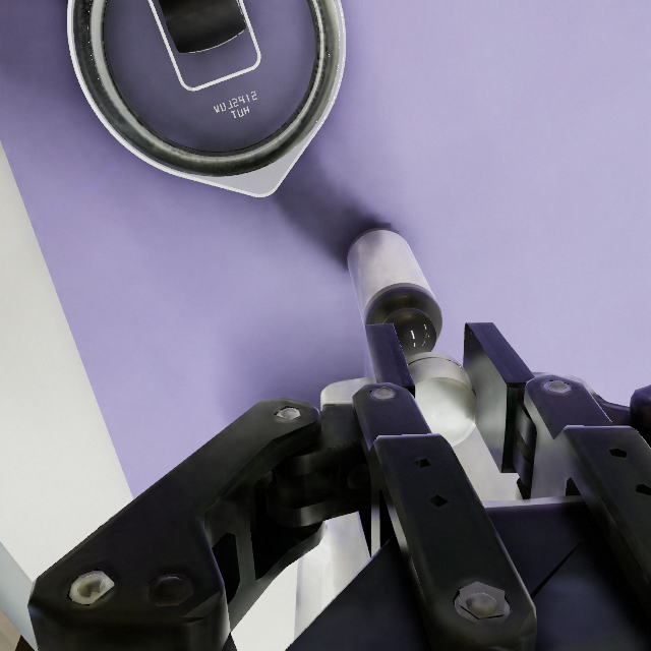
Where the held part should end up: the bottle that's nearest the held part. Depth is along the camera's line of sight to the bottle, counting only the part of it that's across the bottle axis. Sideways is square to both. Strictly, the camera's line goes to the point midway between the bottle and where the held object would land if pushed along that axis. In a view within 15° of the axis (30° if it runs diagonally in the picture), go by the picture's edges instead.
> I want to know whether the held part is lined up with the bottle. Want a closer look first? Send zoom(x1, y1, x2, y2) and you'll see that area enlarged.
zoom(340, 260, 510, 430)
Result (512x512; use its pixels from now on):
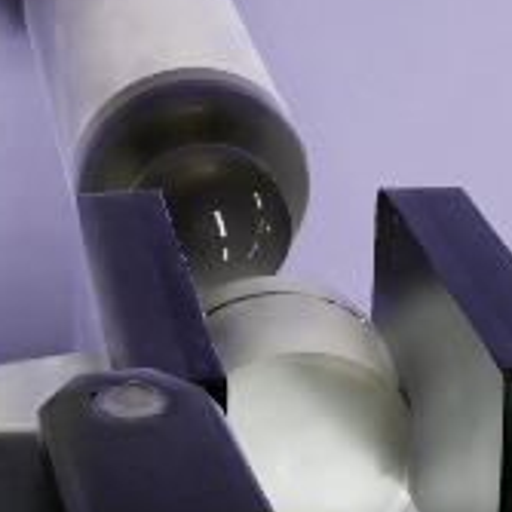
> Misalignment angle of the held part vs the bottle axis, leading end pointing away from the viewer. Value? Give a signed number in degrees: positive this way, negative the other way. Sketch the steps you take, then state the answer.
If it were straight, the held part would be seen about 34° from end-on
It's seen about 31° from end-on
Its rear end leans 34 - 31 = 3° toward the viewer, so its leading end points away from the viewer
=> 3
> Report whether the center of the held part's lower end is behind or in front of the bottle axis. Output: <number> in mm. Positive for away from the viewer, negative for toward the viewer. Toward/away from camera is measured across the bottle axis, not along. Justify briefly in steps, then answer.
Leading end at [263, 386], bottle at [209, 238]
Gap along the axis ≈ 24.2 mm
Pushed straight on, it lands at [215, 253]
Its miss has a component of 15.3 px away from the viewer
Scale that way ≈ 8.91 px/mm
Offset = 15.3 / 8.91 = 1.7 mm
=> 1.7
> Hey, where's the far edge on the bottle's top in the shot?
[234, 305]
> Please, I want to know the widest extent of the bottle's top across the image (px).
168
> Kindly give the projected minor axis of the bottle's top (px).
144
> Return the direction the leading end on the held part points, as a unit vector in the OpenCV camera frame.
[-0.04, -0.40, 0.92]
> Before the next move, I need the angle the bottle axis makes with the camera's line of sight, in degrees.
30
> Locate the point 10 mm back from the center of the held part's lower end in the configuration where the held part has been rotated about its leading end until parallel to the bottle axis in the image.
[287, 451]
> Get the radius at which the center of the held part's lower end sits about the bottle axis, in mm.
1.7
